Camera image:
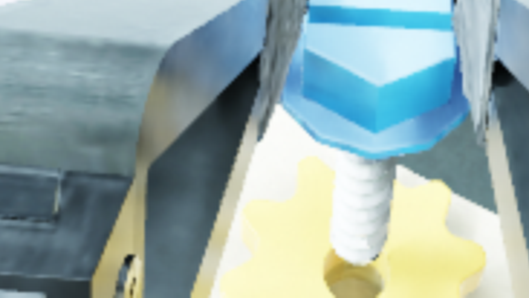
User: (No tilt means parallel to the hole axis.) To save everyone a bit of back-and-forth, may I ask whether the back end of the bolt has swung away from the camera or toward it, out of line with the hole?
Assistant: Away
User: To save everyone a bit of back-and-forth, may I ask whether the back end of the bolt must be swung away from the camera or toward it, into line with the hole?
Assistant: Toward
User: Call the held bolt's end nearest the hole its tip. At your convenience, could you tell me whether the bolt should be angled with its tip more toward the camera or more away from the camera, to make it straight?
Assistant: Away
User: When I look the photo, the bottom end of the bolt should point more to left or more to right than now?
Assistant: left
